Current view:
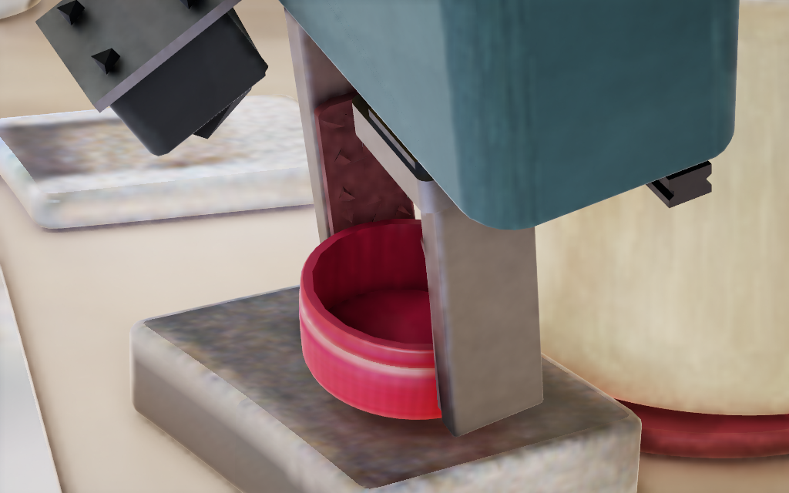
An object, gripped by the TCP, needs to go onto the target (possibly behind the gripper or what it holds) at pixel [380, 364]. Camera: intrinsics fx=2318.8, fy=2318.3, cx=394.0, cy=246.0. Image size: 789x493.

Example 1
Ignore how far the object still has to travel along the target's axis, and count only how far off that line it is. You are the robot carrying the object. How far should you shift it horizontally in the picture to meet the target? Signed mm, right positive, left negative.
-5.1 mm
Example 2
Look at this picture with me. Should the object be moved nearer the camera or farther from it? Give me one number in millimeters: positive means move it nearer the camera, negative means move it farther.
-11.9 mm
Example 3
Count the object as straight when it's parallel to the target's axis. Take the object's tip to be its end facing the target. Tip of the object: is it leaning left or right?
Left.
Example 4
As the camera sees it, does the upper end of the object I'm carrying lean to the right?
Yes
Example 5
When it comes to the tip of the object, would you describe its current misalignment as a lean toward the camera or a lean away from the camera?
Away
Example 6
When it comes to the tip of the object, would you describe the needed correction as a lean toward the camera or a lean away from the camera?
Toward
